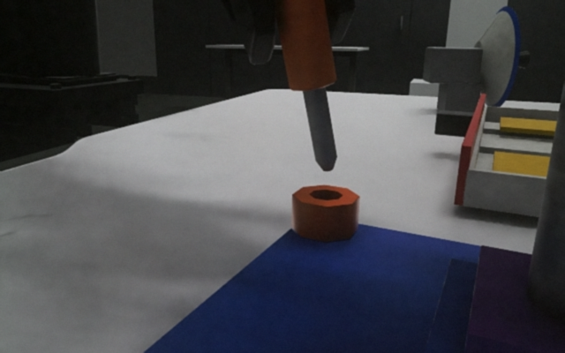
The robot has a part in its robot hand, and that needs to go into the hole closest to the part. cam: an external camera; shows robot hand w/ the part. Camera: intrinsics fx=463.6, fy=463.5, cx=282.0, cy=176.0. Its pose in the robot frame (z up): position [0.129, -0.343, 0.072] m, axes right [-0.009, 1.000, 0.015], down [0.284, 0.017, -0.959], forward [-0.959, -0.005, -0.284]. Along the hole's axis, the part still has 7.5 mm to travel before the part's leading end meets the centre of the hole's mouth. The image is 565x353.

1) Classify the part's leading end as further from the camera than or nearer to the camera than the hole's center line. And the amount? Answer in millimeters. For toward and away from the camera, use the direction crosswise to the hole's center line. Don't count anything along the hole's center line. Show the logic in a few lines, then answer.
Leading end at [328, 169], hole at [325, 194]
Gap along the axis ≈ 7.5 mm
Pushed straight in, it lands at [327, 192]
Its miss has a component of 2.8 px further from the camera
Scale that way ≈ 0.98 px/mm
Offset = 2.8 / 0.98 = 2.9 mm
Answer: 2.9 mm further
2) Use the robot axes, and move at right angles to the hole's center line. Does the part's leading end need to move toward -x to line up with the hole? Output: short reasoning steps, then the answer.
Move to the right ≈ -0.4 mm, along [0.10, 1.00, 0.00]
Move further from the camera ≈ -2.9 mm, along [-1.00, 0.10, 0.00]
x: -0.4 × 0.1 + -2.9 × -1.0 = 2.9 mm
Answer: no
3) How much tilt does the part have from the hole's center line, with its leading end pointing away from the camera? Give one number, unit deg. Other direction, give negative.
6
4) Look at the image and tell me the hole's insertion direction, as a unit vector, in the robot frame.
[0.00, 0.00, -1.00]
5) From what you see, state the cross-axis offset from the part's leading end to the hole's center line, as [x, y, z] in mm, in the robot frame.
[2.8, -0.6, 0.0]
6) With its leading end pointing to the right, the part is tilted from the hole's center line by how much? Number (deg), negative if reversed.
12
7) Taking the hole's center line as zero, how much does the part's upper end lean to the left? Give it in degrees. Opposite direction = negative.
12
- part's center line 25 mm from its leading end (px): [314, 93]
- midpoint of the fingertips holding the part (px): [302, 30]
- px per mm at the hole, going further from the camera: 1.0
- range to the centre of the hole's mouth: 14.9 cm
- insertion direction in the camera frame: [-0.02, 0.96, 0.28]
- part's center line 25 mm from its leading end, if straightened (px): [331, 91]
